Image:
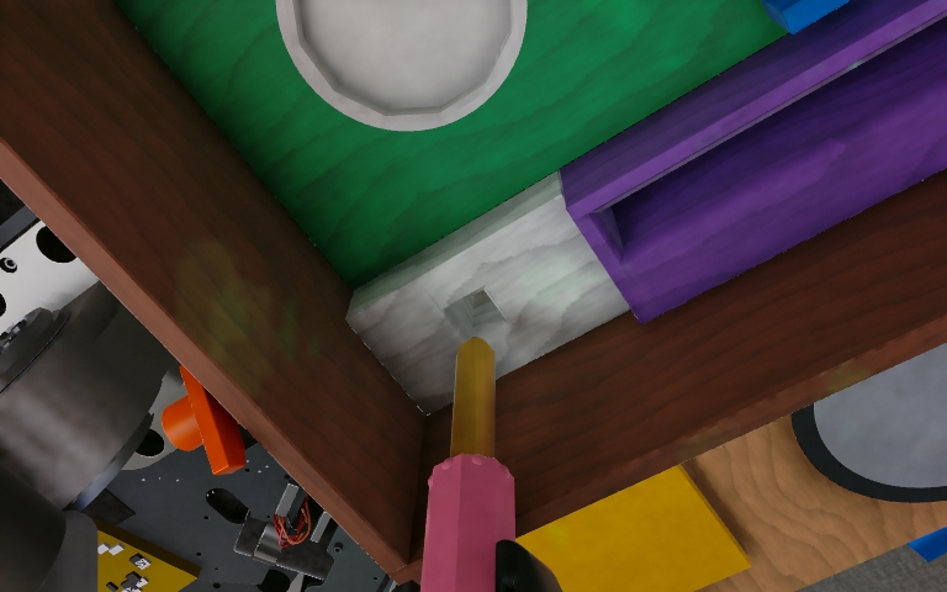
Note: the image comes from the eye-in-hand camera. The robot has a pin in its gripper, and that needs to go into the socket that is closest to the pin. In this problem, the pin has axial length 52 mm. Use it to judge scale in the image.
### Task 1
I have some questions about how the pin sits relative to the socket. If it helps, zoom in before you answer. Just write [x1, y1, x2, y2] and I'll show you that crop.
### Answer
[380, 170, 680, 470]
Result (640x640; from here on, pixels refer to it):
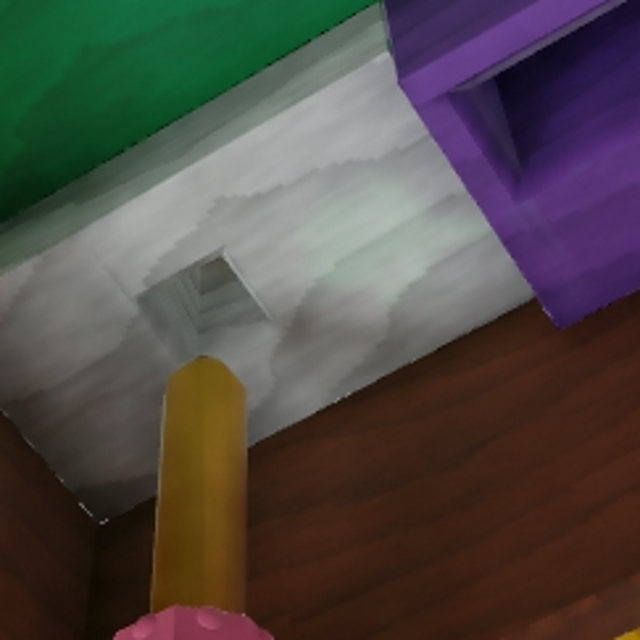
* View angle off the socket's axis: 31.1°
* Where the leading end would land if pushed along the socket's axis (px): (208, 310)
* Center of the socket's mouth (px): (209, 314)

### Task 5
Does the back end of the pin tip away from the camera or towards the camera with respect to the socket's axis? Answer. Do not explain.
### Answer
Away

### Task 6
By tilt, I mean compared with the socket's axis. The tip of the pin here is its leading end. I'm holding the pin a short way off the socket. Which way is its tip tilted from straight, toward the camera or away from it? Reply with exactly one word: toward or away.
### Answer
toward
